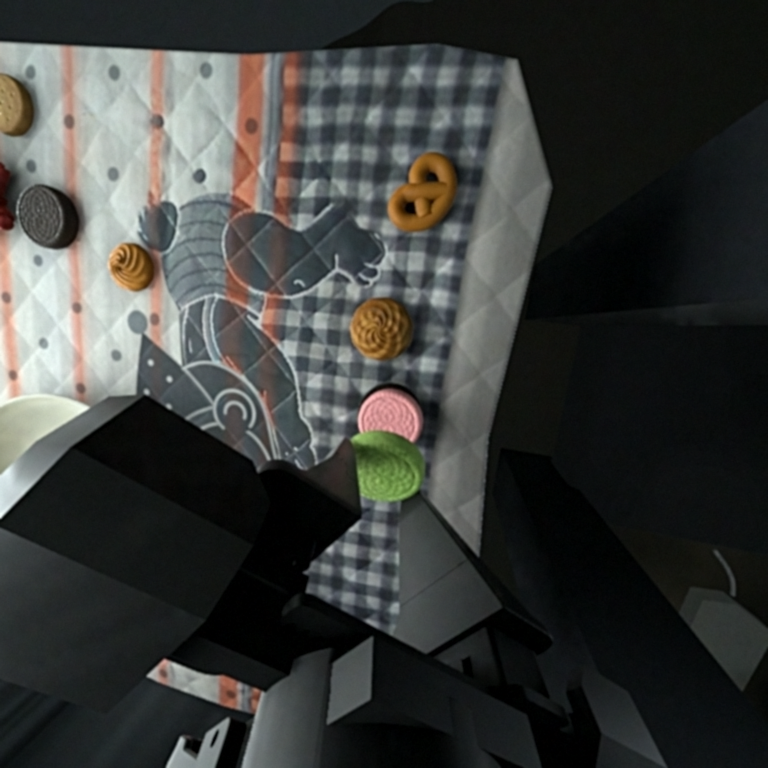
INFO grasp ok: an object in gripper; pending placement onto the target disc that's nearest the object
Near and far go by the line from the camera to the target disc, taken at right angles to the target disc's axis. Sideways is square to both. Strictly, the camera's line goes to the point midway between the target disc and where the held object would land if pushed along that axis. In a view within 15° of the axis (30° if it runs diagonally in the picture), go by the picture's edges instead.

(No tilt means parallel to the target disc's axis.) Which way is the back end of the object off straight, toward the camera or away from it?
Away from the camera, by 22.0°.

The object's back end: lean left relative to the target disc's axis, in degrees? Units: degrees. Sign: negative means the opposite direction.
-11.5

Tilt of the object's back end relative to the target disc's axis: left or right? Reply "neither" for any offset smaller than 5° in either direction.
right

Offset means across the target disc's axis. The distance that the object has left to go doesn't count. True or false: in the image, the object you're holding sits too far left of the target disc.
False

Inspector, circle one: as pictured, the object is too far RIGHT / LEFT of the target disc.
Right

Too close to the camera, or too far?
Too far.

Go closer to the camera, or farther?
Closer.

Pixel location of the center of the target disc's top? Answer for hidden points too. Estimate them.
(389, 423)

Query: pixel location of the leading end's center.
(383, 460)

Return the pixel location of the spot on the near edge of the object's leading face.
(401, 434)

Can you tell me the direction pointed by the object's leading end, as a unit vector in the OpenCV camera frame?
[0.15, -0.56, 0.81]

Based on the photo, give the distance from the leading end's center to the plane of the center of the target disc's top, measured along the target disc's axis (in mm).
38.3

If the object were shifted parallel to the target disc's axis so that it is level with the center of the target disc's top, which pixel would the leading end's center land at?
(395, 436)

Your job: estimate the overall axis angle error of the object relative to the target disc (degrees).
24.7
